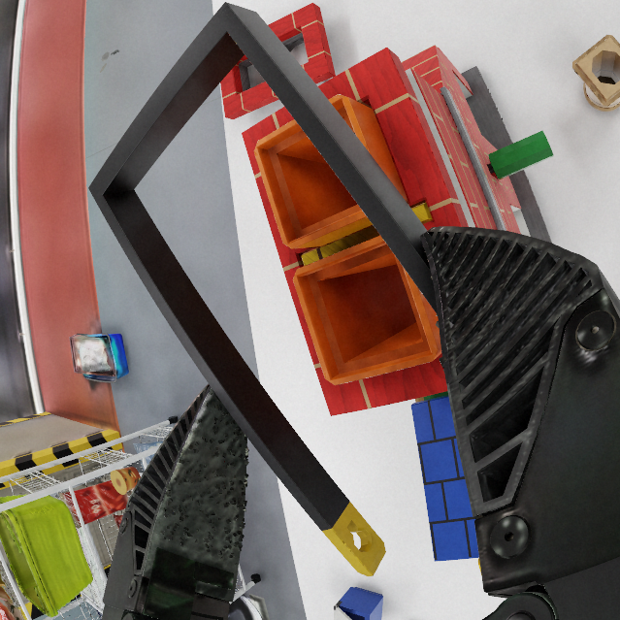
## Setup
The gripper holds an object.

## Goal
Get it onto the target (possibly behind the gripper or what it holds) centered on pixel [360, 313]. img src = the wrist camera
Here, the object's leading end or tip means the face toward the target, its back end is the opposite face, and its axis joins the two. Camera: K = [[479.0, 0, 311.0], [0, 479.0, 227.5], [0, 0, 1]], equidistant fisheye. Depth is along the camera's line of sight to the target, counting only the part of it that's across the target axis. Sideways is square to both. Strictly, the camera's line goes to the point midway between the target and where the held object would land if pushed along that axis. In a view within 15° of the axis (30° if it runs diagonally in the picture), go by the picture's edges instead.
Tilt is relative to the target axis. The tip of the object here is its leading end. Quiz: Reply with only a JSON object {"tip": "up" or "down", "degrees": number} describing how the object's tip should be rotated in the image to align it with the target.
{"tip": "down", "degrees": 11}
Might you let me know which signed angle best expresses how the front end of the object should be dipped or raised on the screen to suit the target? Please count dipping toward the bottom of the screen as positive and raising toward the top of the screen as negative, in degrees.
+11°
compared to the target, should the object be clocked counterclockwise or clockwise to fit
clockwise
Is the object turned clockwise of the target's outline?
No.
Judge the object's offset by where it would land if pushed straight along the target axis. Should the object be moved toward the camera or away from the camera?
away from the camera
